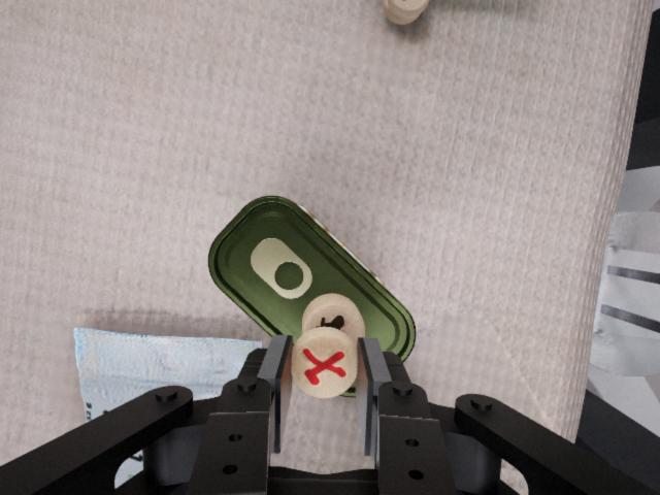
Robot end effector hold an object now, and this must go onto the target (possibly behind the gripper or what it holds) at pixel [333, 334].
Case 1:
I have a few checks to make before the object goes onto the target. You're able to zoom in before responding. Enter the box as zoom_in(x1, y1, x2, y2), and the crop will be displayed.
zoom_in(280, 270, 440, 430)
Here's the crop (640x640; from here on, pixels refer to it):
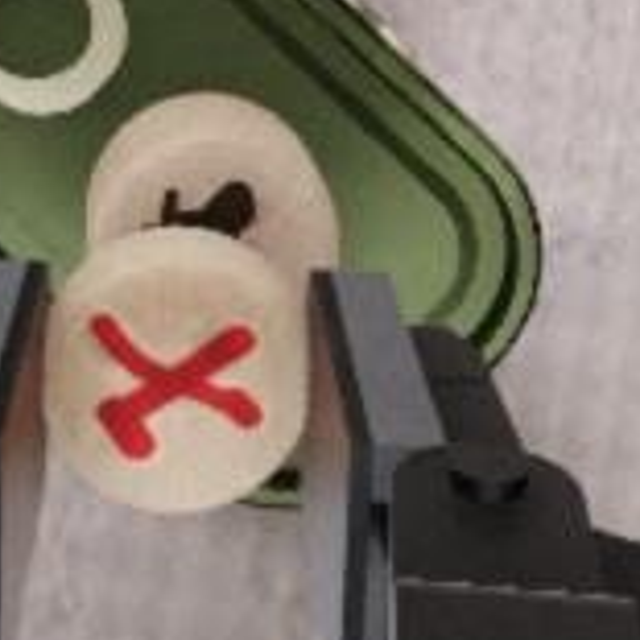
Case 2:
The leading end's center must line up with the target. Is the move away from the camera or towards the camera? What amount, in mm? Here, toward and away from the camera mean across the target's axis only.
Towards, 6 mm
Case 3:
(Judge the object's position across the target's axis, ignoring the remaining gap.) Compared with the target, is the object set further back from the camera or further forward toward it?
Further back
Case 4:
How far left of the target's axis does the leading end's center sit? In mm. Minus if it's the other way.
4
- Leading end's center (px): [176, 345]
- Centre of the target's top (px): [213, 256]
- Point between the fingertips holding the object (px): [177, 403]
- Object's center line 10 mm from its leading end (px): [175, 390]
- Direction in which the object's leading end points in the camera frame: [0.00, -0.15, 0.99]
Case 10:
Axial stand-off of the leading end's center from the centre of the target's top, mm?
Unclear when looking along the axis: about 5 to 23 mm. A side view would settle it.
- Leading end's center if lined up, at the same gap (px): [214, 278]
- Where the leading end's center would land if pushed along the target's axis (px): [177, 320]
